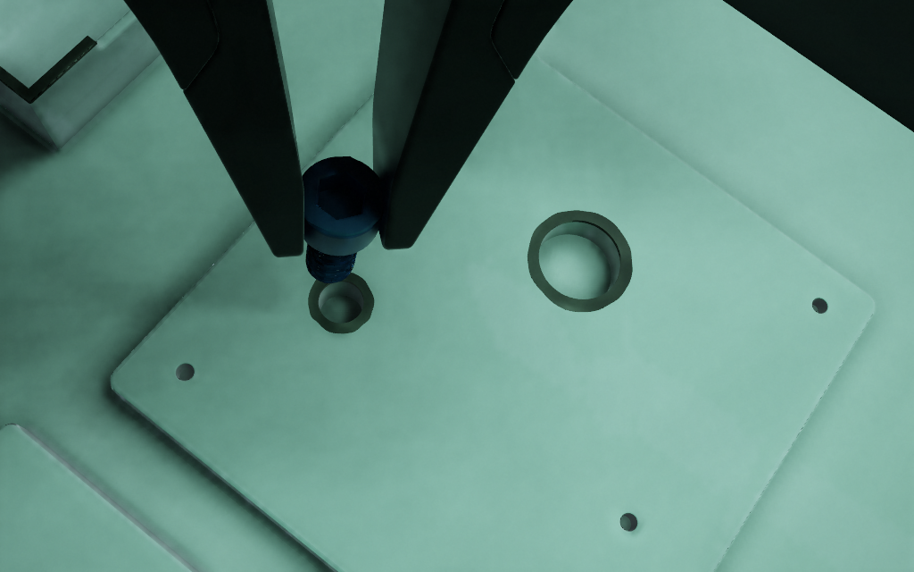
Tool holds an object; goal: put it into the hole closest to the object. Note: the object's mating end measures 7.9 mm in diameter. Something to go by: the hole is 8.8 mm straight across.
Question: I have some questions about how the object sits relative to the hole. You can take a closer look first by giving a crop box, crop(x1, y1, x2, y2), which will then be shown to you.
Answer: crop(220, 170, 450, 400)
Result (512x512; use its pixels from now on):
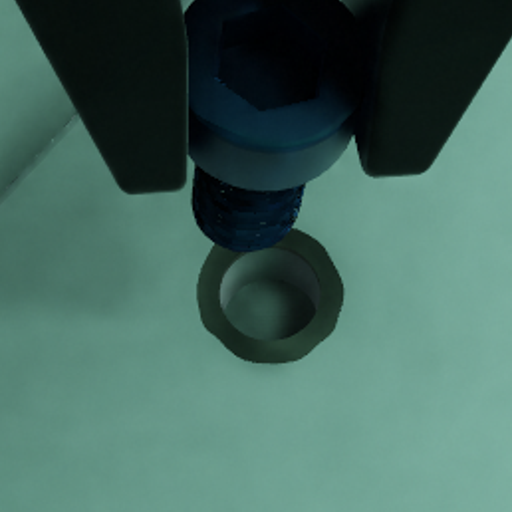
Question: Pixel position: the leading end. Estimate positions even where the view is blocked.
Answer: [245, 204]
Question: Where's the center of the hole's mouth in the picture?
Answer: [270, 292]
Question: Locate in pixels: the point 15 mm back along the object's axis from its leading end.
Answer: [258, 131]
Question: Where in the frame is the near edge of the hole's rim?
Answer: [271, 341]
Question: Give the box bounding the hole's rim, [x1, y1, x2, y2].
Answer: [219, 244, 320, 340]
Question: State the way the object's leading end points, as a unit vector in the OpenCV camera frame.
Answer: [-0.18, 0.30, 0.93]
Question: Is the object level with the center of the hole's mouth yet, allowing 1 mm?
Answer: No
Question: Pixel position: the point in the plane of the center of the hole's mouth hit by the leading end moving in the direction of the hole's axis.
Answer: [250, 315]
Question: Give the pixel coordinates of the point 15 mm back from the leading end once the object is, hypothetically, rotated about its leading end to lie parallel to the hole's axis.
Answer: [241, 128]
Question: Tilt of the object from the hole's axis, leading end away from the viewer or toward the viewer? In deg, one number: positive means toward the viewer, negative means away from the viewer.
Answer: -1
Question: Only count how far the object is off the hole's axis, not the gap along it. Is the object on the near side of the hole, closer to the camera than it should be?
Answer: Yes
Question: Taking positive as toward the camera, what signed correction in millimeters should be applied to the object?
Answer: -2.0 mm
